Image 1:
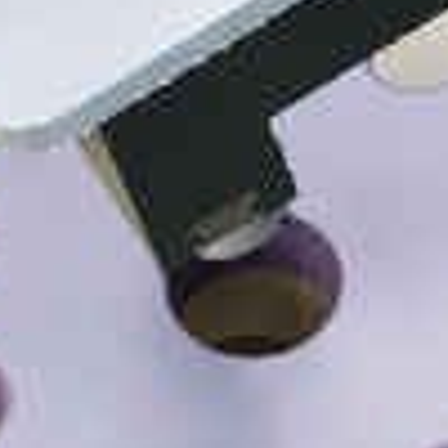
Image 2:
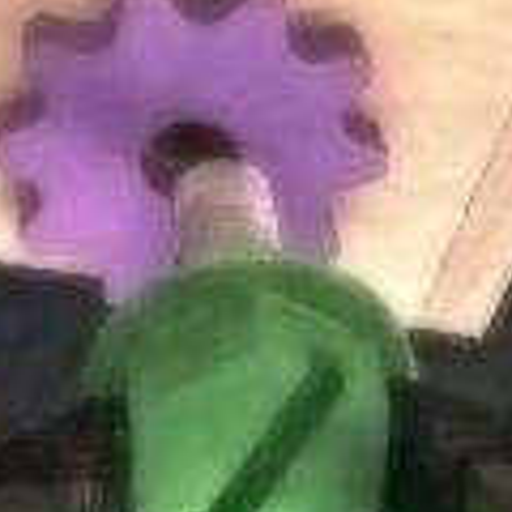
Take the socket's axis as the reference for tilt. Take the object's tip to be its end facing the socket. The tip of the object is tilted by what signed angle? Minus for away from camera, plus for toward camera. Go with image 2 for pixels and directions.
-9°
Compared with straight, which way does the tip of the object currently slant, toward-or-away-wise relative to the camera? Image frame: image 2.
Away from the camera
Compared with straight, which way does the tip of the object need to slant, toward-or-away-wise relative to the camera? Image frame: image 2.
Toward the camera
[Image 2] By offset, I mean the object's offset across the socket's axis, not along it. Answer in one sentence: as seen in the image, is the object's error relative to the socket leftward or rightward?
Its error is rightward.
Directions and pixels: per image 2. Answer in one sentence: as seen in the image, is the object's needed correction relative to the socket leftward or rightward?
Its needed correction is leftward.
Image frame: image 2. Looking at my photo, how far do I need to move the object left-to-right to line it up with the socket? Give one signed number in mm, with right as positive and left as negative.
-4.1 mm
